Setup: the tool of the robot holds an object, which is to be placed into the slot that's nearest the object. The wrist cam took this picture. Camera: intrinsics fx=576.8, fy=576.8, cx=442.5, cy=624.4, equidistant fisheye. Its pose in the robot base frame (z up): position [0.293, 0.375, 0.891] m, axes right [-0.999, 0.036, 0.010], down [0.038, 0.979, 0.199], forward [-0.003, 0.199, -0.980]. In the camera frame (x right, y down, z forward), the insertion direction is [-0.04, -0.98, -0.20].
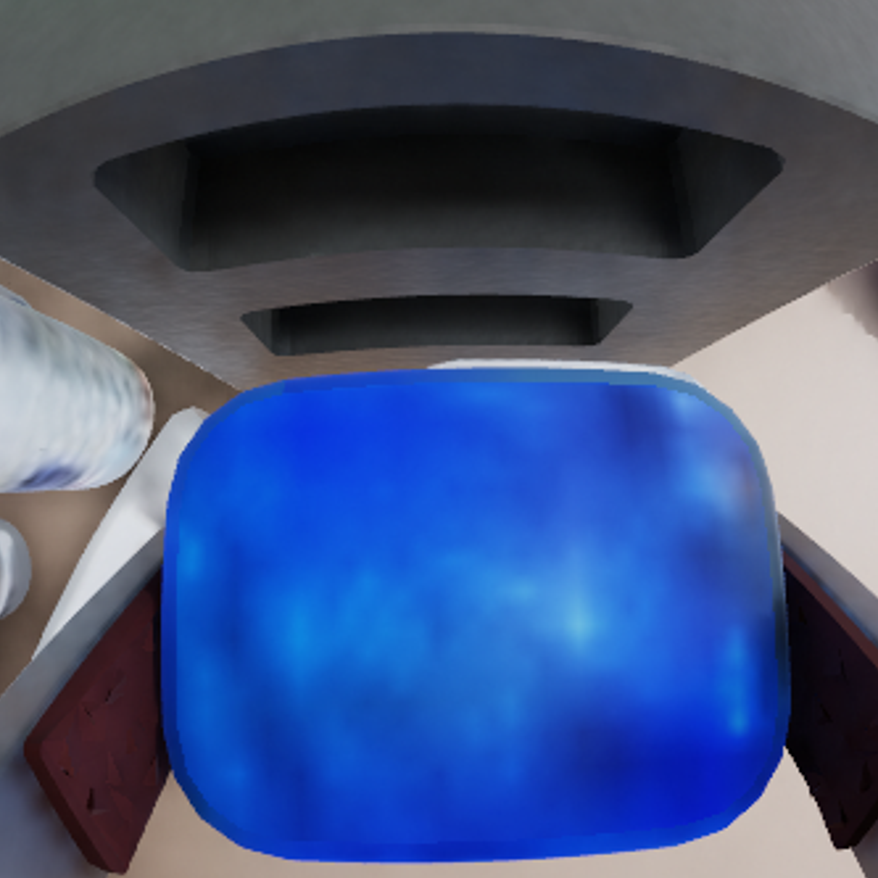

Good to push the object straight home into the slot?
No. Tilt the object's tail end 13.8 deg away from the viewer, pivoting on its leading end. Shift the object 0.0019 m to the left and 0.0135 m toward the viewer. Then push it straight in.

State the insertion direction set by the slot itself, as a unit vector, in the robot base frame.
[0.00, -1.00, 0.00]

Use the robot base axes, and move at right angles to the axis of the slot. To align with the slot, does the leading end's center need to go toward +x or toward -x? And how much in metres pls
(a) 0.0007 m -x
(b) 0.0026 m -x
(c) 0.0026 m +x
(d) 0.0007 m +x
c

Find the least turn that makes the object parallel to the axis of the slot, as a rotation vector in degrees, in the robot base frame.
[-14, 0, 1]

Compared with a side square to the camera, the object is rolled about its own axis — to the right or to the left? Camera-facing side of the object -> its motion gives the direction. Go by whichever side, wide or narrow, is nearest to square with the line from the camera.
right

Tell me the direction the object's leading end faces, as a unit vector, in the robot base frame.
[-0.01, -0.97, -0.24]

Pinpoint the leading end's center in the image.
x=467, y=409

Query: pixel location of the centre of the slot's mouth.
x=440, y=189

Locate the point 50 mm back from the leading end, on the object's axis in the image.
x=480, y=830

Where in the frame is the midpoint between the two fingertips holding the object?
x=472, y=574

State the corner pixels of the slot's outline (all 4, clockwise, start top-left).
x=72, y=173, x=805, y=159, x=686, y=262, x=189, y=276

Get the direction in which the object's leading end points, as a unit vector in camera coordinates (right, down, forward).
[-0.03, -1.00, 0.04]

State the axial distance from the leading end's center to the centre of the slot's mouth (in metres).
0.0229 m

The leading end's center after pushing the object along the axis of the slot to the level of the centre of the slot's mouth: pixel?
x=460, y=241

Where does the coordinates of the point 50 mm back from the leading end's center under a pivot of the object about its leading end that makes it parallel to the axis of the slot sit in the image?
x=478, y=793
